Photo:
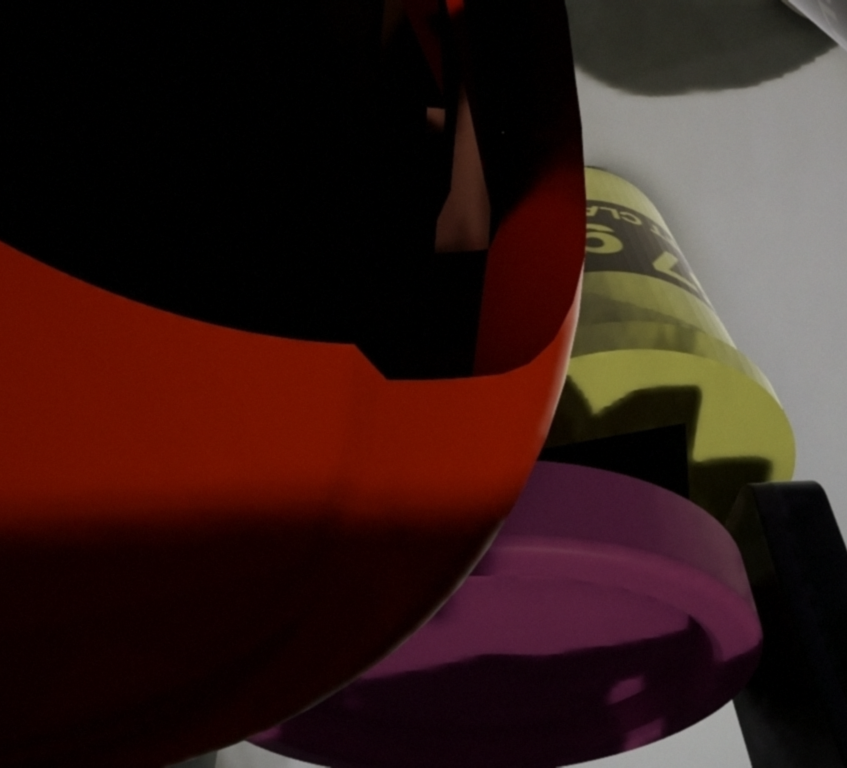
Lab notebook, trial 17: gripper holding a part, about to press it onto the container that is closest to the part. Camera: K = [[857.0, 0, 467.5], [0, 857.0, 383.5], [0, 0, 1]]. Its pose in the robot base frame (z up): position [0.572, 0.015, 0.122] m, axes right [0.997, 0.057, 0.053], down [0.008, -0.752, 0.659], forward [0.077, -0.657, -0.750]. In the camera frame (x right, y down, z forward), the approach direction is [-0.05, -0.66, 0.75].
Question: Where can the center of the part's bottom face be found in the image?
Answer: (473, 615)
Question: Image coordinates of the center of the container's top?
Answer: (608, 492)
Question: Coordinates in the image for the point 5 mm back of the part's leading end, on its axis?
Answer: (475, 666)
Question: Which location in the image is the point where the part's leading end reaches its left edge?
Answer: (216, 643)
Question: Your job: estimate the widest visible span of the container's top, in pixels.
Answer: 374
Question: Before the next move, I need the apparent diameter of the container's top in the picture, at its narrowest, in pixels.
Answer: 245
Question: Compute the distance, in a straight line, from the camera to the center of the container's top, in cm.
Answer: 10.9 cm
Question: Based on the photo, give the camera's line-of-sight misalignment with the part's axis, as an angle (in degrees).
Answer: 64.4
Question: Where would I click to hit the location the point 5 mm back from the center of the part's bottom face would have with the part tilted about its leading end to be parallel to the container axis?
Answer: (476, 663)
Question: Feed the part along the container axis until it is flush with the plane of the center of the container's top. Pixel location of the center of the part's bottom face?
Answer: (461, 441)
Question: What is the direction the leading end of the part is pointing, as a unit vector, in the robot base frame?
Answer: [0.00, 0.14, -0.99]
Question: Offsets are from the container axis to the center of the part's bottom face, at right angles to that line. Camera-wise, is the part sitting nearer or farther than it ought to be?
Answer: nearer
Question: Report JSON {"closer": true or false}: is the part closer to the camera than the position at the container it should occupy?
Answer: {"closer": true}
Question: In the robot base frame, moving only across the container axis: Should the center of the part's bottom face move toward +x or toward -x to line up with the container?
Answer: +x
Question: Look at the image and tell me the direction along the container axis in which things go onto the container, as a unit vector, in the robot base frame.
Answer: [0.00, 0.00, -1.00]
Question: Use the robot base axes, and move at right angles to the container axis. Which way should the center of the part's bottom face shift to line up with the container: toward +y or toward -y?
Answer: -y
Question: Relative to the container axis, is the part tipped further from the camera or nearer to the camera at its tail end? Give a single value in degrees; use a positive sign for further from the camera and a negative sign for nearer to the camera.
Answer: 7.8
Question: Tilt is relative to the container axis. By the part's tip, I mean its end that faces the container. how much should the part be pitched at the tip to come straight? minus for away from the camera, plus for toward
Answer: -7.8°
